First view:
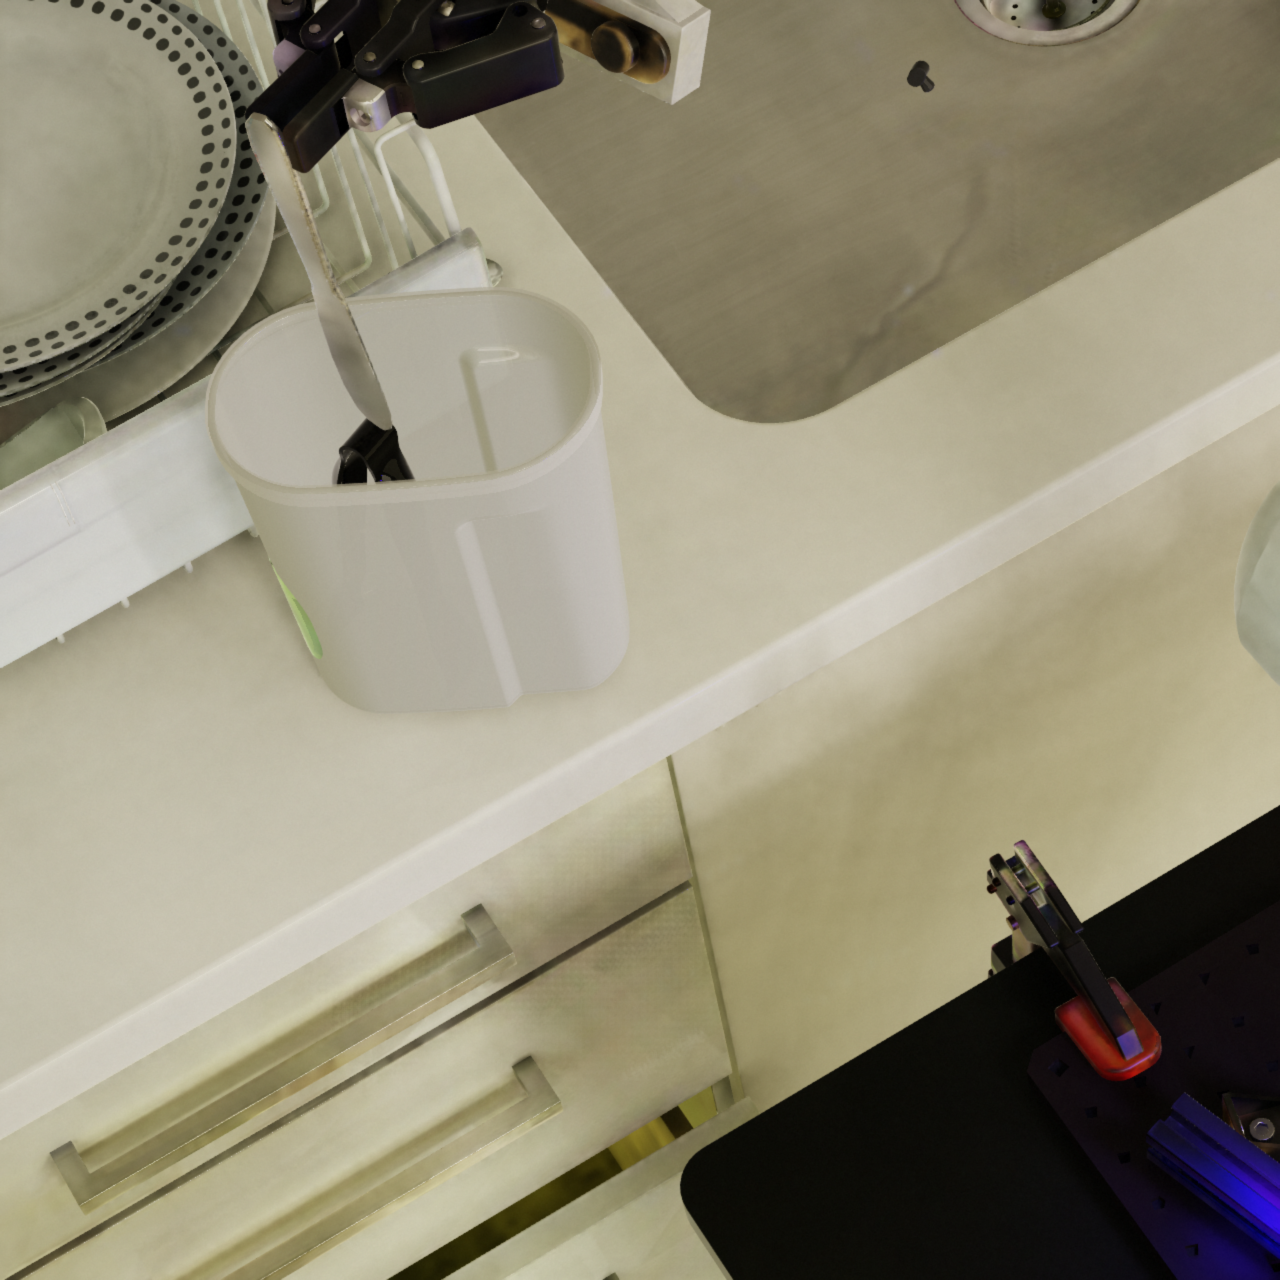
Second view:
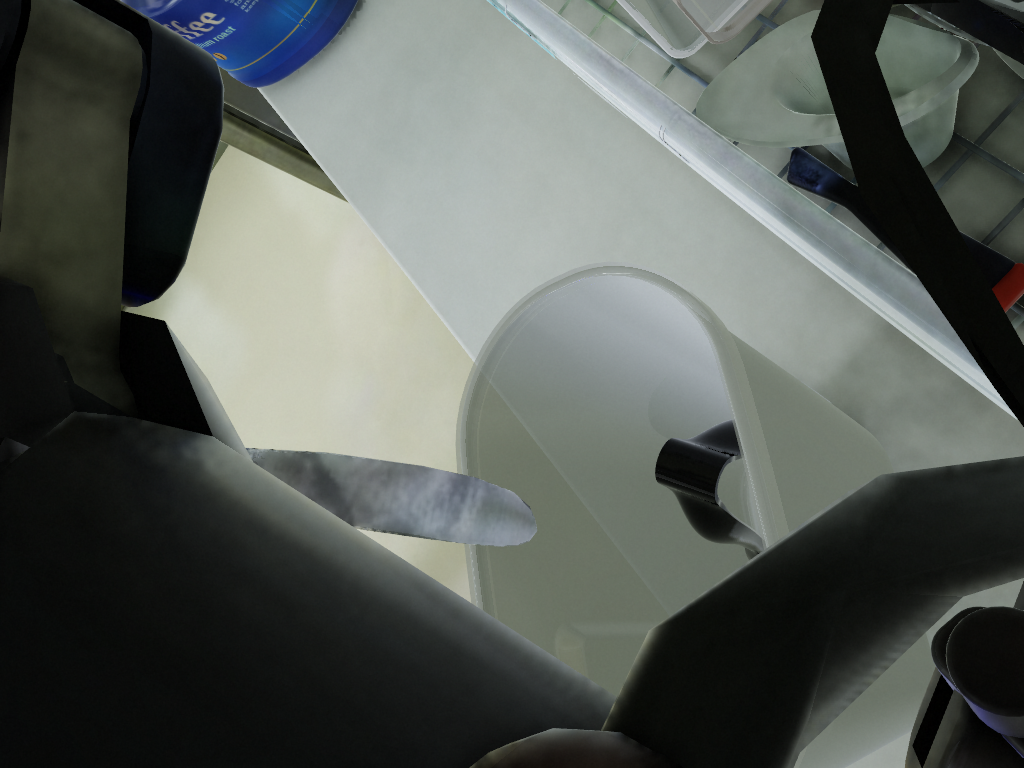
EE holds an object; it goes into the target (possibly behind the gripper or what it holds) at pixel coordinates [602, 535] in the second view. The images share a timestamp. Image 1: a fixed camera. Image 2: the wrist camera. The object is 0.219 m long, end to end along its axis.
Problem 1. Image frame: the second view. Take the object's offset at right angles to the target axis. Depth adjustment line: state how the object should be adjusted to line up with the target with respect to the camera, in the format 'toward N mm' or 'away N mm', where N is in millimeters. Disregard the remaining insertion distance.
toward 22.2 mm

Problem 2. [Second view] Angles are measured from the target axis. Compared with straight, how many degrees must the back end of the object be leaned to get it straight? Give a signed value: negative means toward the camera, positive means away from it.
-5°
